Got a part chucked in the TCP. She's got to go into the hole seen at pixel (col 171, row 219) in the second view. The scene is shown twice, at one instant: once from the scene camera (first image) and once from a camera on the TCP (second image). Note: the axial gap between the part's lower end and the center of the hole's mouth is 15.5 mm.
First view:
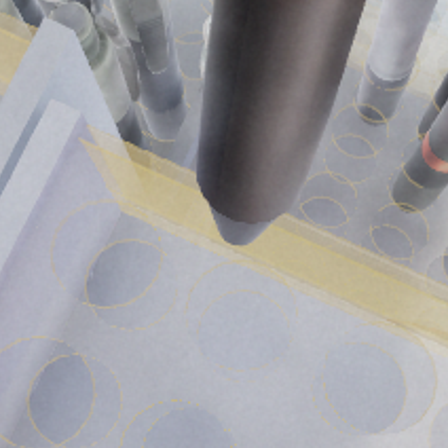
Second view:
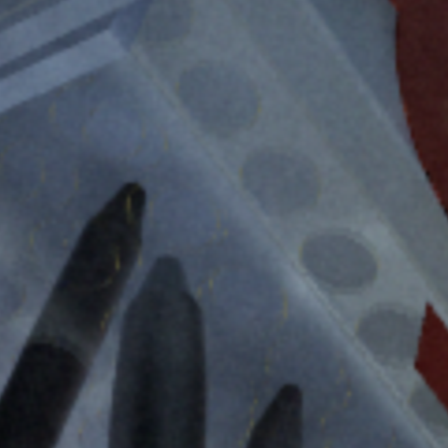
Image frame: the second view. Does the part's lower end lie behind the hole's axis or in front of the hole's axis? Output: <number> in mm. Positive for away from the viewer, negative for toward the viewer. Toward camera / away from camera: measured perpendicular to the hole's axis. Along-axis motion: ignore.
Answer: -6.4
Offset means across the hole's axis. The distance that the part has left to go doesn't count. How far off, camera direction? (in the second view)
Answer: 6.4 mm too close to the camera.
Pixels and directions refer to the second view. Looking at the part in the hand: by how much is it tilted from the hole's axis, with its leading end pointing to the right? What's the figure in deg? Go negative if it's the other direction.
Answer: -9
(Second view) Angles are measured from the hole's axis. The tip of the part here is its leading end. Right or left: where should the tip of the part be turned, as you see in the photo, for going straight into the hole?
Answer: right
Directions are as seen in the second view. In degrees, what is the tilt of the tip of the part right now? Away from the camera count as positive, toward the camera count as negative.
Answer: +11°
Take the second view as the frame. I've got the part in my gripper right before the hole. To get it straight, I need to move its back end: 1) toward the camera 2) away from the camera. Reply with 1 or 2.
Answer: 2
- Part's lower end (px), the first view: (237,232)
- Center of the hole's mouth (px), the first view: (241,314)
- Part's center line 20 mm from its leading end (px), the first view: (257,139)
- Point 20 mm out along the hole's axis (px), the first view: (241,288)
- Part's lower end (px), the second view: (166,263)
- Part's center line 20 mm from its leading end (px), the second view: (161,355)
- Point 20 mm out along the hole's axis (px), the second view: (136,317)
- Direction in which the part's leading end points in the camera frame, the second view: [-0.04, -0.55, 0.84]
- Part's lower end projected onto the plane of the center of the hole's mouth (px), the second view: (193,188)
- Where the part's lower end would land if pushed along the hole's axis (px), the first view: (238,257)
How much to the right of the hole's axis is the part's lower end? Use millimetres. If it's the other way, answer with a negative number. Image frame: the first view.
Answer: -0.4
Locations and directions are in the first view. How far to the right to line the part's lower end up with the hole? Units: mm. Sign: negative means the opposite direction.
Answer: 0.4
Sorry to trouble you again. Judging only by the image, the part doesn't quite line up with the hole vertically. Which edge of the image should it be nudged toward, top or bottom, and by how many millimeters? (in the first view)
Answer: Bottom, 6.5 mm
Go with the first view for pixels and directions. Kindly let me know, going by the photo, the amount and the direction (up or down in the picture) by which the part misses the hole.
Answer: Up, 6.5 mm
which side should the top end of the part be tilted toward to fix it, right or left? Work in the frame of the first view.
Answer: left
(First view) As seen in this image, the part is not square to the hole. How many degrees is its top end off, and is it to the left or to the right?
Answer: 5 degrees, to the right
